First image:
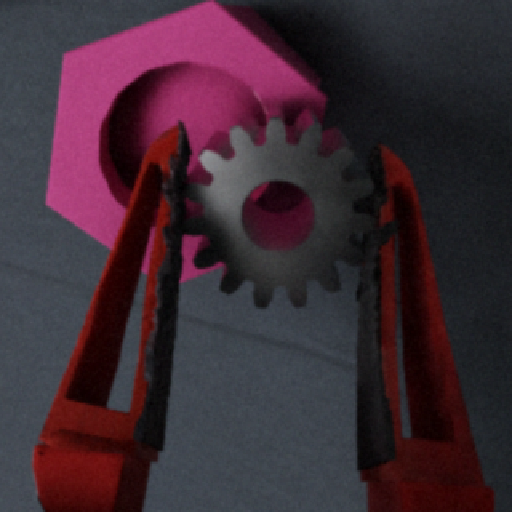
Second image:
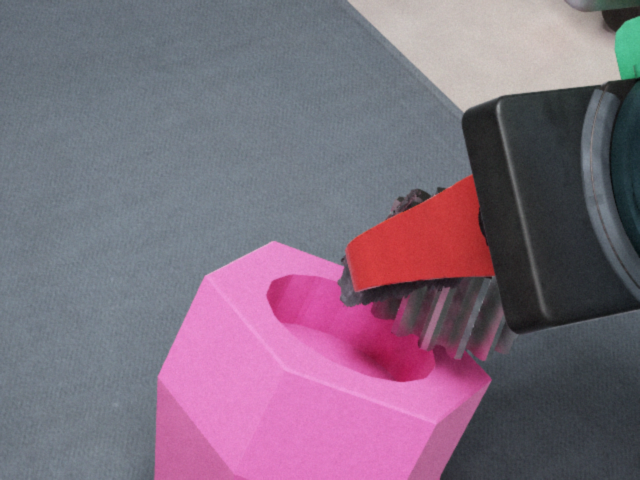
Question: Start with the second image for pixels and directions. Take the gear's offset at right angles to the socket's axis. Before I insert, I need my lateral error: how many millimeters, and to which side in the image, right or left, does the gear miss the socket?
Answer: 18.9 mm, right

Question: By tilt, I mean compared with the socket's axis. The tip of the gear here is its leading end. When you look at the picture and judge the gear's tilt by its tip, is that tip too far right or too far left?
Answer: The tip is too far right.

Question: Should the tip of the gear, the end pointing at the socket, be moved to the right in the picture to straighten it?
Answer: No

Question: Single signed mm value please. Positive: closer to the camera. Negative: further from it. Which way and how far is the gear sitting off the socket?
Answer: -14.9

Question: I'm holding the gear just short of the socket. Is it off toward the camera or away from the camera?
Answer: It's off away from the camera.

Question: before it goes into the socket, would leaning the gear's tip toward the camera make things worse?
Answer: no
